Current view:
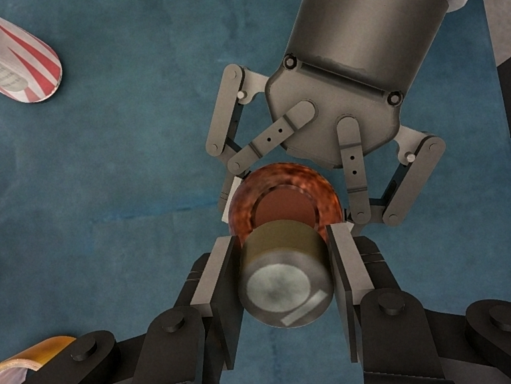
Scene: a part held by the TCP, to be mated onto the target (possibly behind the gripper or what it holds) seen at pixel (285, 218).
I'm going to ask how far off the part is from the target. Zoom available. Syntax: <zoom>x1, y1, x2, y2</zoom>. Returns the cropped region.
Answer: <zoom>180, 130, 430, 380</zoom>
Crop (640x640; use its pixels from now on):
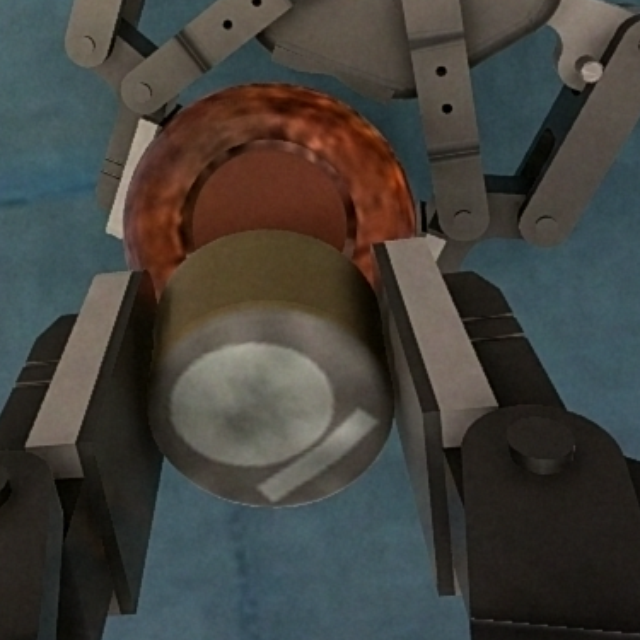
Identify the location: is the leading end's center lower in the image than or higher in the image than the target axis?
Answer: lower
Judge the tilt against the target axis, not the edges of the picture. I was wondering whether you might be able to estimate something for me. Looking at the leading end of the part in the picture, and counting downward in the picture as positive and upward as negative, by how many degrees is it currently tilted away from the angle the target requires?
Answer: -27°
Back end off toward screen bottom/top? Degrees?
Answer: Toward screen bottom, 27°
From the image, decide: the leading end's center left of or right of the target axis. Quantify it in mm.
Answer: 1 mm left
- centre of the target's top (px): (268, 225)
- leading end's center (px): (267, 329)
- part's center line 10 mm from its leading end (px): (268, 374)
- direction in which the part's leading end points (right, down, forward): [0.07, -0.37, 0.93]
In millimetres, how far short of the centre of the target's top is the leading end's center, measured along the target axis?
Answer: Unclear from nearly end-on: probably 9 to 24 mm. A look from the side would settle it.
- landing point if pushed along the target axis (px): (266, 315)
